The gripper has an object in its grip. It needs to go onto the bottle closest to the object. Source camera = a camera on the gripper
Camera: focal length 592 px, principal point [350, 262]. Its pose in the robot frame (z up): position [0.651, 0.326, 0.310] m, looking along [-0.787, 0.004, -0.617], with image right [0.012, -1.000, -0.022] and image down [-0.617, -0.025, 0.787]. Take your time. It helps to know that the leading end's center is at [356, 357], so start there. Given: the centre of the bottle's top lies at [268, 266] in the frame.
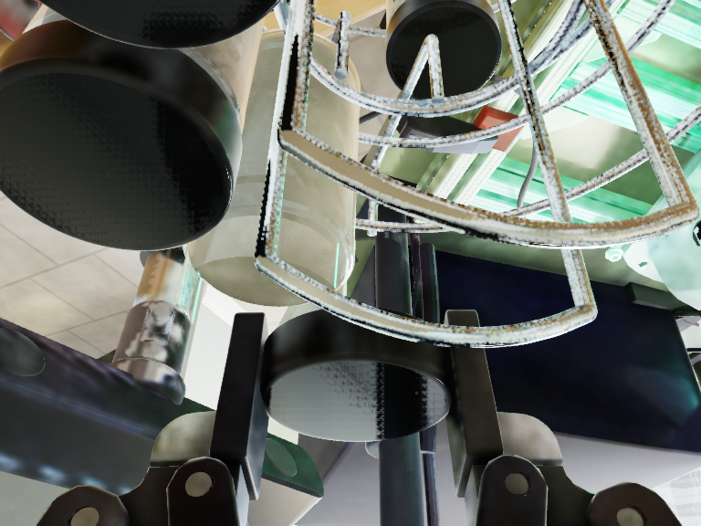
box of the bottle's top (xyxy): [192, 215, 342, 307]
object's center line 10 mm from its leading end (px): [355, 395]
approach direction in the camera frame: [0.02, -0.79, 0.62]
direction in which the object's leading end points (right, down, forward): [0.01, -0.78, 0.62]
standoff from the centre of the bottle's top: 20.7 mm
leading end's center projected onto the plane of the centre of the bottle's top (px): [357, 288]
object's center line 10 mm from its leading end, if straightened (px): [355, 396]
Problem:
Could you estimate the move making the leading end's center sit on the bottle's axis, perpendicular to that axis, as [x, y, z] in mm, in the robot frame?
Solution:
[8.6, 22.7, 0.0]
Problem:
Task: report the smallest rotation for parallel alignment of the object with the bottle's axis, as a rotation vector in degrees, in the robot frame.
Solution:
[-1, 0, 0]
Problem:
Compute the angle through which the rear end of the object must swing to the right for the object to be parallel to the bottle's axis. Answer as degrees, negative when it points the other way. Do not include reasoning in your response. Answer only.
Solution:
0
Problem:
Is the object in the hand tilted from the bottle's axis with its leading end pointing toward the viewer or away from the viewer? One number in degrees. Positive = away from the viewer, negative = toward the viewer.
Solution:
0
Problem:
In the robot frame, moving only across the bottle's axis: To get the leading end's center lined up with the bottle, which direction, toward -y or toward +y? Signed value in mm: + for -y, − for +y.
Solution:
-22.7
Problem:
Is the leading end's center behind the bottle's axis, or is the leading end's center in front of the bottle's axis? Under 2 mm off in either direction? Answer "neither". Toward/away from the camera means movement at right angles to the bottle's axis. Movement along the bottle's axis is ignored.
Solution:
behind
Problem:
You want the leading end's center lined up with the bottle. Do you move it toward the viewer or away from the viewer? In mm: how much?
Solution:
6.7 mm toward
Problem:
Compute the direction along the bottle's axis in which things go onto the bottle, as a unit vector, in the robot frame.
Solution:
[0.00, 0.00, -1.00]
